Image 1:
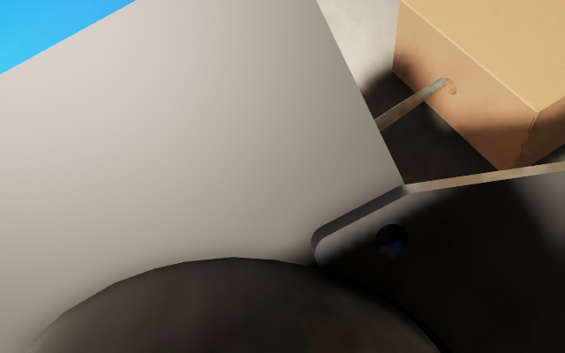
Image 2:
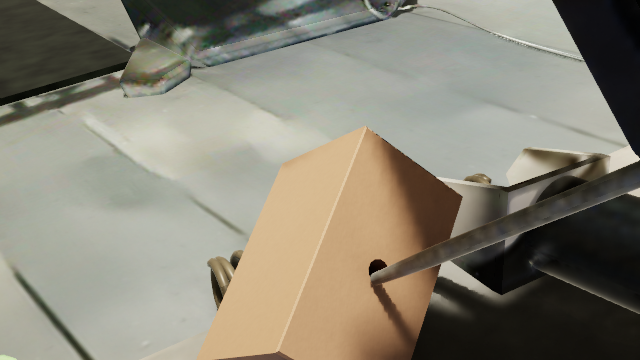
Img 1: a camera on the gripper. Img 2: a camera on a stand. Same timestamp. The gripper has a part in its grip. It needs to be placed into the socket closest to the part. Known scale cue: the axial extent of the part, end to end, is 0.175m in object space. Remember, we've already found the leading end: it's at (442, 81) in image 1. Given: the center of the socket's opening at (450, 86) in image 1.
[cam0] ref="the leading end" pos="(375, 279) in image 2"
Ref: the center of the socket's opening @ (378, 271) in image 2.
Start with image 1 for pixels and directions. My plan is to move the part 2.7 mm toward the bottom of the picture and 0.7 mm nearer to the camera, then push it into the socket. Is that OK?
Not yet. Tilt the part's tail end 4 deg toward the top of the picture and 5 deg further from the camera, pivoting on its leading end. Then make that move, and push it straight in.
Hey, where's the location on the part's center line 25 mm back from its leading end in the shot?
(388, 118)
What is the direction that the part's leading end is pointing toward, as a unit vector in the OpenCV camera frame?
[0.79, -0.52, 0.33]
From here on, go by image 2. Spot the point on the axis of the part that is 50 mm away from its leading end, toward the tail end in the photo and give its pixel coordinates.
(531, 217)
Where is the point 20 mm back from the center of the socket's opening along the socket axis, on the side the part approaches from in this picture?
(433, 259)
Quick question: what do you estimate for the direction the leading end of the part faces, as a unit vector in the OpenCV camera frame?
[-0.54, 0.32, 0.78]
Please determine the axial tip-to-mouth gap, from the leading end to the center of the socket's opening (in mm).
1.0 mm
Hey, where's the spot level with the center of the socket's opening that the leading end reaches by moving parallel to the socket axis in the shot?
(372, 279)
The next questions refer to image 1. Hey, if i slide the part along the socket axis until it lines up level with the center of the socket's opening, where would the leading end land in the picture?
(445, 80)
